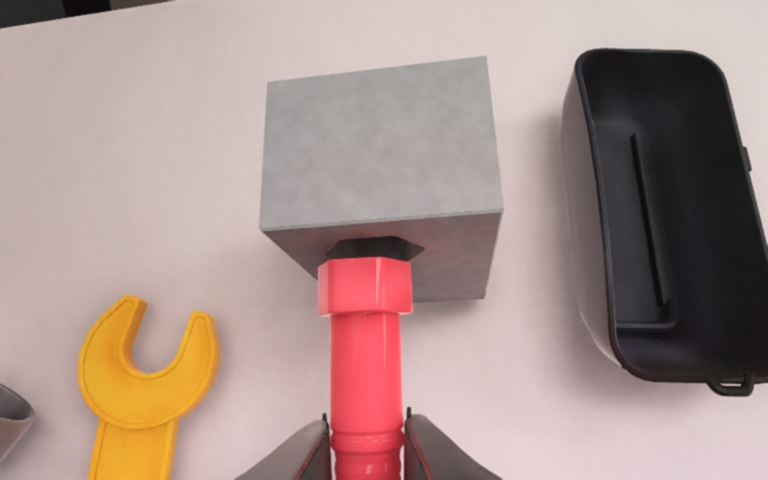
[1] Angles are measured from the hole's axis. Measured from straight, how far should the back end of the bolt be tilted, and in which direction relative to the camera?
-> 7°, toward the camera

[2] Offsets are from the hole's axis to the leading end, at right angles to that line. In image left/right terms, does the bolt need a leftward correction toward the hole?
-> No

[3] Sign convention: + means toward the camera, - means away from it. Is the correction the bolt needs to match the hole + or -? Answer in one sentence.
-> The correction is -.

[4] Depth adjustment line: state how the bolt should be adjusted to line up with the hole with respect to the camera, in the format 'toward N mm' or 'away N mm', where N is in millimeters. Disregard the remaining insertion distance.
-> away 1.6 mm

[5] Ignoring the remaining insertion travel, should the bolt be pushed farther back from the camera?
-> Yes.
